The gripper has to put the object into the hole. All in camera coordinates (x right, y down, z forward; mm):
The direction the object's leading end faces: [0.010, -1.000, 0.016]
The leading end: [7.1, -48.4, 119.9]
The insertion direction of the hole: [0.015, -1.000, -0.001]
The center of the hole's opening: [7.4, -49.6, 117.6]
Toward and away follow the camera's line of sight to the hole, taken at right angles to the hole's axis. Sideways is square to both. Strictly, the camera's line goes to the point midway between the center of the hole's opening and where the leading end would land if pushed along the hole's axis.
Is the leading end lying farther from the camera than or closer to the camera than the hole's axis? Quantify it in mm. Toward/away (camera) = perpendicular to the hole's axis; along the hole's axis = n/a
farther, 2.3 mm

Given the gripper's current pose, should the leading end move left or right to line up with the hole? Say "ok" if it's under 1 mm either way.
ok

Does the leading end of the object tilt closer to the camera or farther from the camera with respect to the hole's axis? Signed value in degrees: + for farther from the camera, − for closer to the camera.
1

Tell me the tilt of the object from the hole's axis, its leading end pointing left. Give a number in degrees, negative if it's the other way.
0
